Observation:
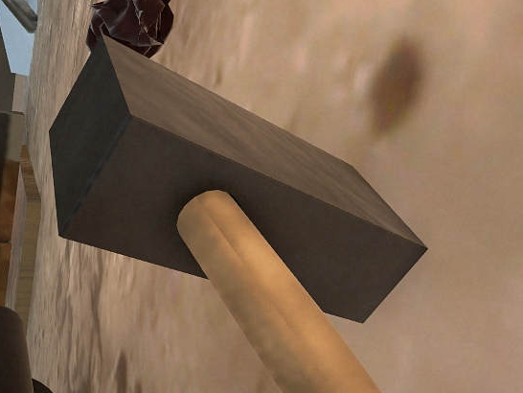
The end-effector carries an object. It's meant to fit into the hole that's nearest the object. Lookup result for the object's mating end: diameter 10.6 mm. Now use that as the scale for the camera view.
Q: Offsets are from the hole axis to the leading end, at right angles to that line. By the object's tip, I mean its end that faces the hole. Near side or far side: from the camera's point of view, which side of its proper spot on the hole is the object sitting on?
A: Near side

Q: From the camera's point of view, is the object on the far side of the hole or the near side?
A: The near side

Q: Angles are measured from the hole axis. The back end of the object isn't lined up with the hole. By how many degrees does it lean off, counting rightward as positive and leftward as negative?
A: +8°

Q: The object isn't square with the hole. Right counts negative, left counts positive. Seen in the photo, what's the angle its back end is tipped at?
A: -8°

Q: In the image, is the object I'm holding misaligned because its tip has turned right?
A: No

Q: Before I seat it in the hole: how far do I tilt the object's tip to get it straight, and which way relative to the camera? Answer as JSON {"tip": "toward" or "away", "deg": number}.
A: {"tip": "away", "deg": 9}

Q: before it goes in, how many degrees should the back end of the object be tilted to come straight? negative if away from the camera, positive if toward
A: +9°
